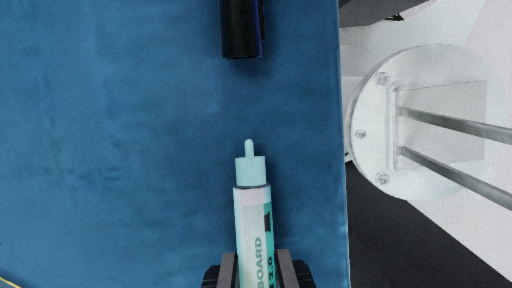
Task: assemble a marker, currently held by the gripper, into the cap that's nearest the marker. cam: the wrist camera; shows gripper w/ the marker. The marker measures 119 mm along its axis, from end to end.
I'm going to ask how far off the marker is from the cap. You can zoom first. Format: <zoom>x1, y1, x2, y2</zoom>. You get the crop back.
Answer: <zoom>130, 40, 350, 260</zoom>
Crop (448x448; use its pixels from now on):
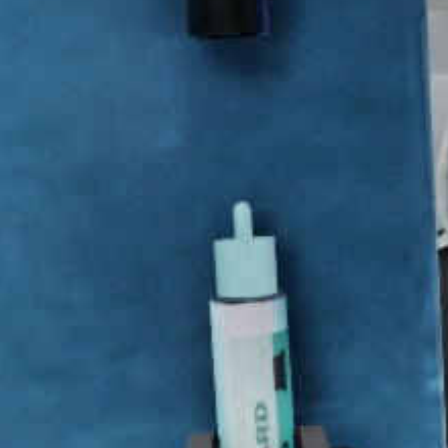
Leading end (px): (241,201)
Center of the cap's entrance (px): (227,36)
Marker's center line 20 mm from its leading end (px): (247,296)
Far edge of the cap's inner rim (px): (228,38)
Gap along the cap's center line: 33.5 mm
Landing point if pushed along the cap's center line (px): (229,36)
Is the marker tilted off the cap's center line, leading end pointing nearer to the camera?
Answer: No
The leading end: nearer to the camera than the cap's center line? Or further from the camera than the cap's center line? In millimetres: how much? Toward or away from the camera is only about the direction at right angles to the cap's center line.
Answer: Hard to tell from this view: probably between 24.0 mm nearer and 5.0 mm further. A closer look or another angle would help.
